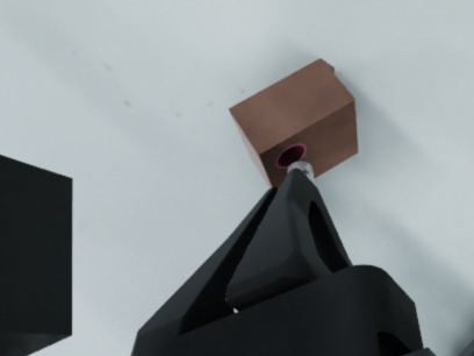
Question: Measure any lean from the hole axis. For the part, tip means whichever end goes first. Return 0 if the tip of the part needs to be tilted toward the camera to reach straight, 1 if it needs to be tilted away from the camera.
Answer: 0

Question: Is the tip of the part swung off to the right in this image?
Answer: Yes.
